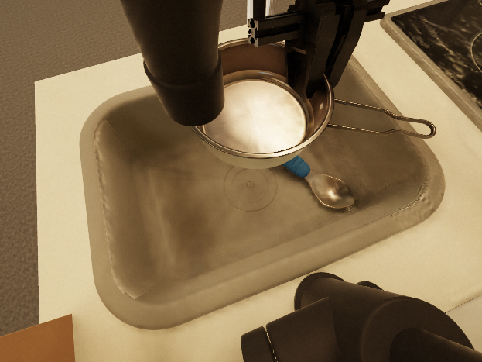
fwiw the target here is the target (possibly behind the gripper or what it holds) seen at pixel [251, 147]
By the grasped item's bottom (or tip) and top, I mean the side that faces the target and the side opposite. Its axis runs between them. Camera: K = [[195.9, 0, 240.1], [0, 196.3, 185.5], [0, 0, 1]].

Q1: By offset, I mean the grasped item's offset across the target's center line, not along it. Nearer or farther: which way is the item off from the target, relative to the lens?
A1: Farther

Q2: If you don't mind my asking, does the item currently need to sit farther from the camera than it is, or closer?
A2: closer

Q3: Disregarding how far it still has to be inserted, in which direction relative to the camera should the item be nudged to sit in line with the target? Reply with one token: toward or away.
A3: toward
